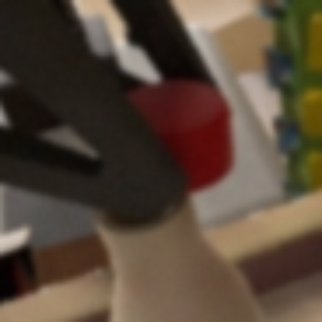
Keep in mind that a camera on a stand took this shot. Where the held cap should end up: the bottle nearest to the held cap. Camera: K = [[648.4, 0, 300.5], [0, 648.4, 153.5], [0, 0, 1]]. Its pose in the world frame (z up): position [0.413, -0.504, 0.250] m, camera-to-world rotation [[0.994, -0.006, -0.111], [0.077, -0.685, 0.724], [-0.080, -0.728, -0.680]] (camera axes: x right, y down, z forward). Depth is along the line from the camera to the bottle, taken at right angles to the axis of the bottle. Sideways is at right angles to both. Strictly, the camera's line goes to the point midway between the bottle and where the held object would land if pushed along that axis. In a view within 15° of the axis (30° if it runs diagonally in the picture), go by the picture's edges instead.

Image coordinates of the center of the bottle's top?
(140, 196)
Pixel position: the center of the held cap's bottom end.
(177, 161)
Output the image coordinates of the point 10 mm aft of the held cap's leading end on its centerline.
(173, 122)
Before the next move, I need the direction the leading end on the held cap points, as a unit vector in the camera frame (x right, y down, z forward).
[-0.01, 0.82, 0.57]
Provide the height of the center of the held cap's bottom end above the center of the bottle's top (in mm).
3.2
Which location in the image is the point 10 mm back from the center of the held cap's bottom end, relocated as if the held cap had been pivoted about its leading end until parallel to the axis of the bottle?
(167, 126)
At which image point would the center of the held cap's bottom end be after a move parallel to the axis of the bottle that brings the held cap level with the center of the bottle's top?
(180, 171)
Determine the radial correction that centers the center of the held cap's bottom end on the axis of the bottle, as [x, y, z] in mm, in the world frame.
[-7.4, -7.7, 0.0]
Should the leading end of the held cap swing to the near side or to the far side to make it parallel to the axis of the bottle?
far side
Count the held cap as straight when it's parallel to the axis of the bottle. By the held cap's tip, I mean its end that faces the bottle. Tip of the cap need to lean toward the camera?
No
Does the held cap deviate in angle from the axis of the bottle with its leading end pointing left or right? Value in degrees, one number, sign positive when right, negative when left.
-8
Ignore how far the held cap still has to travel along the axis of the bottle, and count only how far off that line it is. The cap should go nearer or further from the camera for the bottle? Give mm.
Nearer, 3.8 mm.
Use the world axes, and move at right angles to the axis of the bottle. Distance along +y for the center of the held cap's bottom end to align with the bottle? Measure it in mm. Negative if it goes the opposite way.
-7.7
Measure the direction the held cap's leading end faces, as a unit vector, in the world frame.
[-0.08, -0.16, -0.98]
